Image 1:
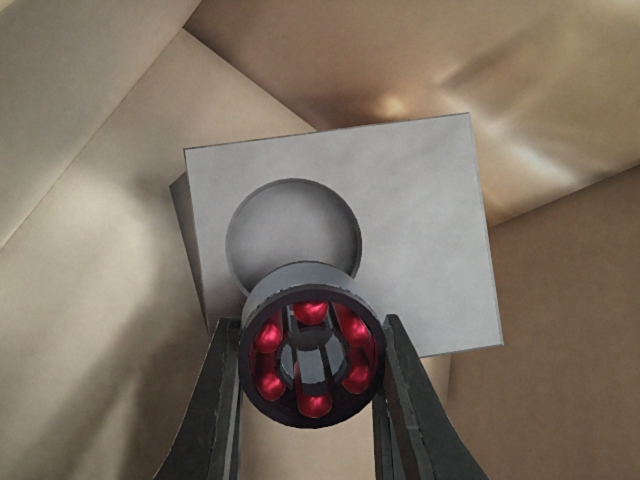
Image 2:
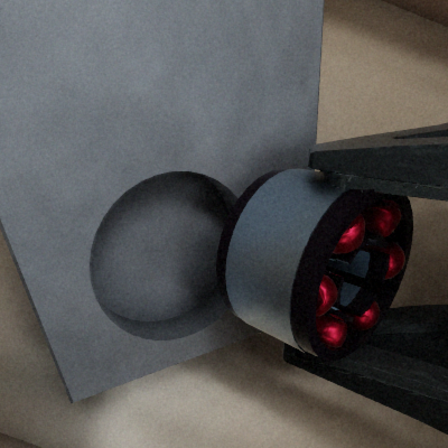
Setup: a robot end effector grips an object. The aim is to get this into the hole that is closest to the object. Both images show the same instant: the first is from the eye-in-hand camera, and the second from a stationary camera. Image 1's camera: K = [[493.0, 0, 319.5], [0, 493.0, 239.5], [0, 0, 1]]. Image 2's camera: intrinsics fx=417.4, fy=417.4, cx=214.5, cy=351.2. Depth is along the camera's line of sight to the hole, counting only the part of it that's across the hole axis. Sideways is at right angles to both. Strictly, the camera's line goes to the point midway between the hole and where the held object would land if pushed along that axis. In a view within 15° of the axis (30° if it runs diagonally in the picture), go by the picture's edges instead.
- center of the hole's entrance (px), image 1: (294, 246)
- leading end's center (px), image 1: (306, 321)
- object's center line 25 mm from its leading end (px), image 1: (314, 363)
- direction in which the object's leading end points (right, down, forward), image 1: [-0.10, -0.23, 0.97]
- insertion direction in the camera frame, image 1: [-0.06, 0.02, 1.00]
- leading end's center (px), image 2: (272, 249)
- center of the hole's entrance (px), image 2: (178, 264)
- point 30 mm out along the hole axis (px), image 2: (244, 324)
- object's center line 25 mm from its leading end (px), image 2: (368, 281)
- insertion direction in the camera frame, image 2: [-0.45, -0.51, 0.73]
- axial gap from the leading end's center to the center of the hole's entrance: 7 mm
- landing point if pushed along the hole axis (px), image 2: (256, 240)
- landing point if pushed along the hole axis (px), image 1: (305, 317)

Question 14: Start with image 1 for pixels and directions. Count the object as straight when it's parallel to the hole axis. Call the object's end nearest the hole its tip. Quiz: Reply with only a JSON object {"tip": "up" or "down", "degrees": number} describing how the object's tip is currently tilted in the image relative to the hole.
{"tip": "up", "degrees": 14}

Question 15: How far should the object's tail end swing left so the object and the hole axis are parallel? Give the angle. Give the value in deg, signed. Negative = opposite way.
3

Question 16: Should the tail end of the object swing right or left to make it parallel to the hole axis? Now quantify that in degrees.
left, 3°

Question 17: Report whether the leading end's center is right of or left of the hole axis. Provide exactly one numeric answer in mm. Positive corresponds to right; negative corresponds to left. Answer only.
3

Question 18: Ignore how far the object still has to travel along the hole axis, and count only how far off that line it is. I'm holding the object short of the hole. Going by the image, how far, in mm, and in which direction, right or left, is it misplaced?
3 mm, right

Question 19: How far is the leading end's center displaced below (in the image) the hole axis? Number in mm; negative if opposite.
21

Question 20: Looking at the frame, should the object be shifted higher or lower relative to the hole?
Higher

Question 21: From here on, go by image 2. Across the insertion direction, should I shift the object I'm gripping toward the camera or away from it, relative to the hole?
I should shift it toward the camera.
